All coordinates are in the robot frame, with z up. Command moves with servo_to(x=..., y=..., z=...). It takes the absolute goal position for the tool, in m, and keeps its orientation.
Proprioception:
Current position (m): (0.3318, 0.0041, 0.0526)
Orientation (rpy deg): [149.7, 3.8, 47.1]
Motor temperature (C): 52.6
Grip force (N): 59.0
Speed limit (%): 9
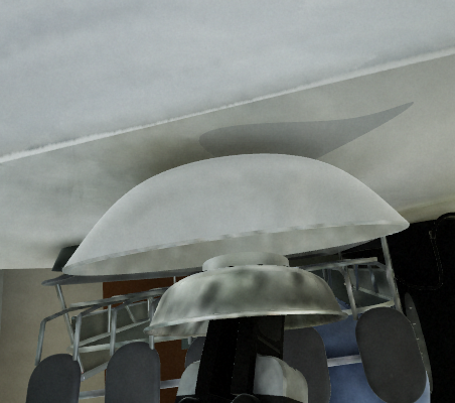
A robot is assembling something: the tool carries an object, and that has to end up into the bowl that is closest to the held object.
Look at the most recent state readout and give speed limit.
9%
